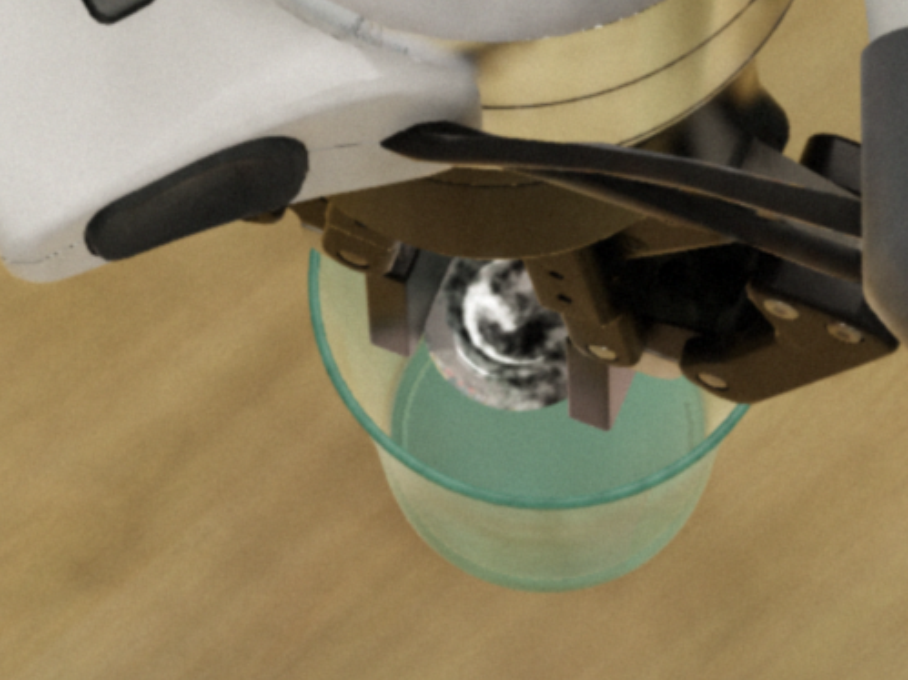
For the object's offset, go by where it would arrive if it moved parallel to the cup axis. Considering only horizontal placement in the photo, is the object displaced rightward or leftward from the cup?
It's displaced leftward.
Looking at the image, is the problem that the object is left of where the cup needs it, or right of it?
It's left of it.
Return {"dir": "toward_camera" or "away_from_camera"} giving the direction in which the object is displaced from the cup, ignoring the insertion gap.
{"dir": "toward_camera"}
